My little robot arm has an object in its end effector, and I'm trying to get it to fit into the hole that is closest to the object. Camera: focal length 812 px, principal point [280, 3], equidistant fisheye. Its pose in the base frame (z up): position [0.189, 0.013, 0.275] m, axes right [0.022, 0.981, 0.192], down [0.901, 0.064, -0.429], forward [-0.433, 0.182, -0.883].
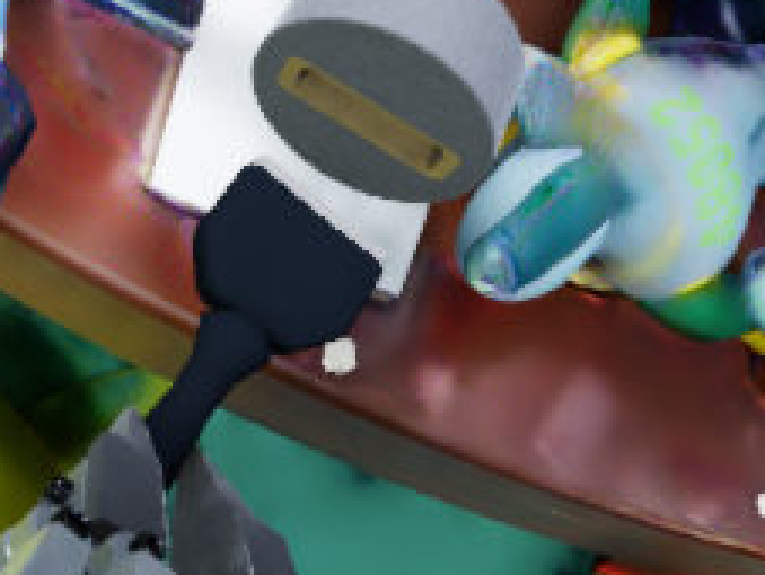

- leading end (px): [320, 208]
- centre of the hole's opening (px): [367, 120]
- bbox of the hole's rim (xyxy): [289, 64, 448, 172]
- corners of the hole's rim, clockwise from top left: [304, 64], [448, 152], [427, 172], [289, 88]
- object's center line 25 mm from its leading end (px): [270, 284]
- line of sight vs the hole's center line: 52.8°
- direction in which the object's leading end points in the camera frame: [0.50, -0.59, 0.64]
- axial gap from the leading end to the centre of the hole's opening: 32.1 mm
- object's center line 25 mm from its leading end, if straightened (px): [276, 287]
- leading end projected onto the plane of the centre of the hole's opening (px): [367, 120]

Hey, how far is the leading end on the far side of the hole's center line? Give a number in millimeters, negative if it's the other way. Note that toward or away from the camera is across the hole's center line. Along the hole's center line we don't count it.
-0.1

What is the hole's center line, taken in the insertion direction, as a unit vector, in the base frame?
[-0.83, 0.51, -0.23]

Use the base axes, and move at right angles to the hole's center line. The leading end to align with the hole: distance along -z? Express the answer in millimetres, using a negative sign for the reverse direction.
+0.1

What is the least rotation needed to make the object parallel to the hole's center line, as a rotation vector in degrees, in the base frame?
[-1, 0, 4]

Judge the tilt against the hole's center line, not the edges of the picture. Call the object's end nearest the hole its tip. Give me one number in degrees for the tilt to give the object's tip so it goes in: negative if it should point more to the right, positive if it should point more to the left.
+4.0°

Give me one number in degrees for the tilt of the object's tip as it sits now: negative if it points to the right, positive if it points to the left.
-4.0°

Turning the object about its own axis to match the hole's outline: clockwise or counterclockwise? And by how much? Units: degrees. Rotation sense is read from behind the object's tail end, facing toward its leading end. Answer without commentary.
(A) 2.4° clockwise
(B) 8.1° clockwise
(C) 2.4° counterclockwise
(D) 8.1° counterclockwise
D

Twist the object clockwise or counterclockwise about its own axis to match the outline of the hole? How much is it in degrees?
8.1° counterclockwise
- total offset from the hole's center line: 0.2 mm
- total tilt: 4.0°
